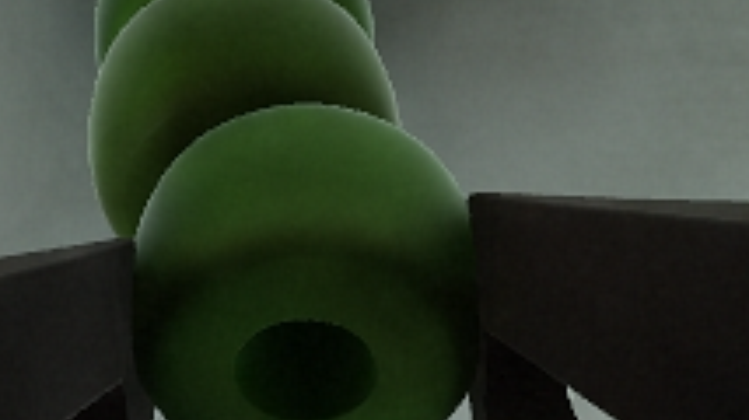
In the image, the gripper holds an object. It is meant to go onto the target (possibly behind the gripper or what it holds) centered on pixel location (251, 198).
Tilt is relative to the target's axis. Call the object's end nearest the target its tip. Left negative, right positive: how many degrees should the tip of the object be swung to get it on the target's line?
-6°
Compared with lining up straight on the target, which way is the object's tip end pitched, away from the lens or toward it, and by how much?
Away from the lens, 2°
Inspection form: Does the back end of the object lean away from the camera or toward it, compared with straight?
The back end leans 2° toward the camera.
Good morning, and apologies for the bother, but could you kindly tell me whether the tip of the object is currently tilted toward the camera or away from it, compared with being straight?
Away
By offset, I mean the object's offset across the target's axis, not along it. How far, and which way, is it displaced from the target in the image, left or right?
4.7 mm right
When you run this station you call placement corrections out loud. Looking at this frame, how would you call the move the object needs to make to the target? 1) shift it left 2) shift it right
1
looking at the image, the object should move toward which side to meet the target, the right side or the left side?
the left side
